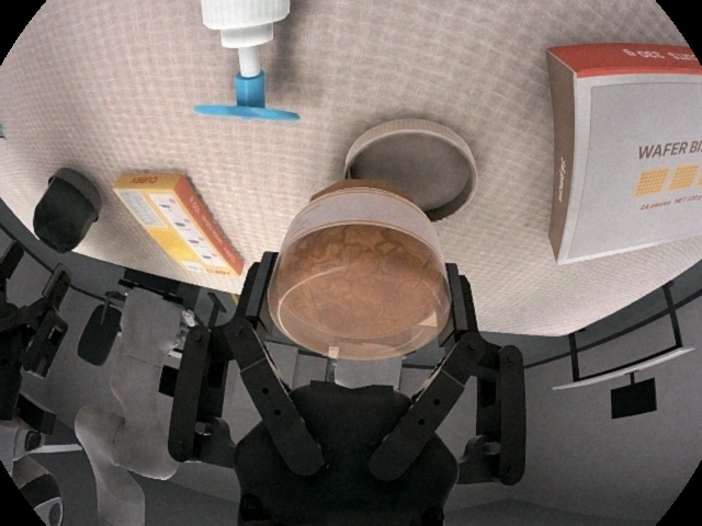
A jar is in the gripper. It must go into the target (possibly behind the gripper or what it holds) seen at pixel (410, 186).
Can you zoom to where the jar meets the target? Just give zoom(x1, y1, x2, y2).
zoom(200, 110, 500, 410)
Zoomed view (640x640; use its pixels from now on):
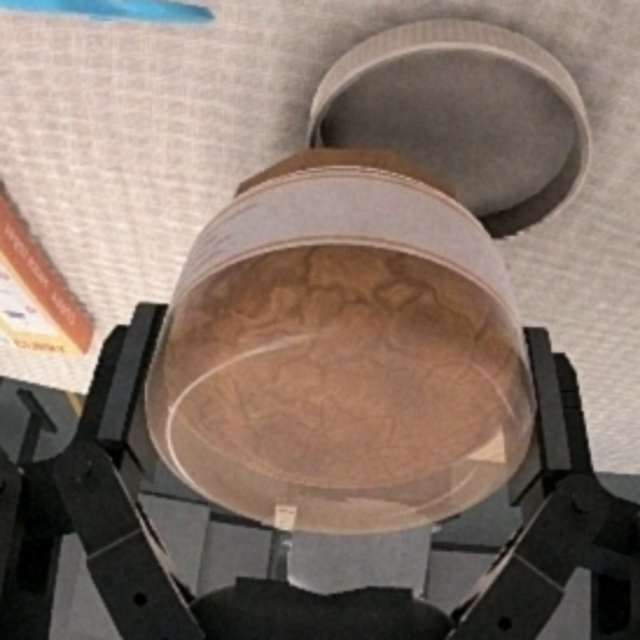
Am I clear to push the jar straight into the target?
Not yet. Tilt the jar's back end 3.5° left and 15.4° away from the camera, pivoting on its leading end. Move the jar 28 mm right and 14 mm towards the camera. Then guide it straight in.
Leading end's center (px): (346, 267)
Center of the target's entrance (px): (449, 163)
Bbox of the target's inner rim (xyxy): [315, 50, 581, 245]
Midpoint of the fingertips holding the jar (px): (341, 320)
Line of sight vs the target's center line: 44.1°
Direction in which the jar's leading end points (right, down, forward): [0.06, -0.70, 0.71]
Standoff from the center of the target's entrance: 28 mm
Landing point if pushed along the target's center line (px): (353, 192)
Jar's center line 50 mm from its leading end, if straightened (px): (328, 438)
